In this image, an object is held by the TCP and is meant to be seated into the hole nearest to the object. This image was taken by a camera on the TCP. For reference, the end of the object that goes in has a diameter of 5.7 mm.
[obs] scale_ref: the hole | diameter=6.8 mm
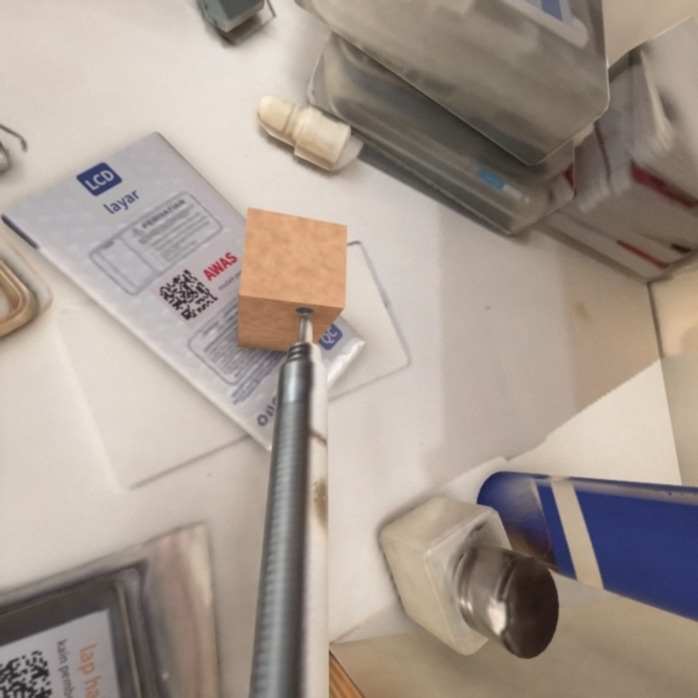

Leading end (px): (305, 317)
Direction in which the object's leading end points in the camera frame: [-0.04, -0.79, 0.62]
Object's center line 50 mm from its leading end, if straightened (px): (299, 449)
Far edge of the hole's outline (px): (304, 313)
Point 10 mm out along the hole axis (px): (303, 335)
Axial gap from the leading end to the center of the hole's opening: 1 mm
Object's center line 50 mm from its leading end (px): (300, 435)
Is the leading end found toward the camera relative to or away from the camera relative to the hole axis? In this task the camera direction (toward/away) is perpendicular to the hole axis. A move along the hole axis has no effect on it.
Away
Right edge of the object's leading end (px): (312, 317)
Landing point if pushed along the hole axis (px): (306, 314)
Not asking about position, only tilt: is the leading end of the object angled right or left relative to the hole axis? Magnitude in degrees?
0 degrees
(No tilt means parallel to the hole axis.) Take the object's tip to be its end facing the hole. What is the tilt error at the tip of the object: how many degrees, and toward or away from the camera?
24° away from the camera
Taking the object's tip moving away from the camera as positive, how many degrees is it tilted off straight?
24°
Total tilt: 24 degrees
